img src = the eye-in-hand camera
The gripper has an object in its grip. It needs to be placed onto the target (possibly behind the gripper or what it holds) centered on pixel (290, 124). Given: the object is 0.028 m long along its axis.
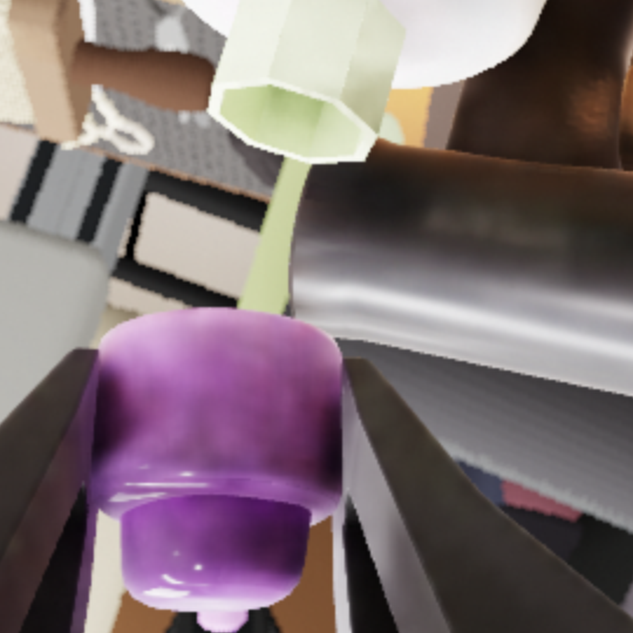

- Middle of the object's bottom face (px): (219, 350)
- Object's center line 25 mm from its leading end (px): (214, 577)
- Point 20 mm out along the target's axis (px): (244, 272)
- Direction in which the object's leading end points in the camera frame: [0.01, -0.92, 0.39]

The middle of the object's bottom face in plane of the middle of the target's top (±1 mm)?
No
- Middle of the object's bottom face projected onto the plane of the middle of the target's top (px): (293, 109)
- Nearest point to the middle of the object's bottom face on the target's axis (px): (217, 357)

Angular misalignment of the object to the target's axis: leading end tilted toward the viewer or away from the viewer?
Away

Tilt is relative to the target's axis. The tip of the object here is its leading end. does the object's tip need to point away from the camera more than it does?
no

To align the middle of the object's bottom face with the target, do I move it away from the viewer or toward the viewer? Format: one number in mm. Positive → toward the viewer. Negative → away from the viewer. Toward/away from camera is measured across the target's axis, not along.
-4

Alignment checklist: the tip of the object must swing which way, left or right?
right

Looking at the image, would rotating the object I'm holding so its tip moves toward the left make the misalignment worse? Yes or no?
Yes
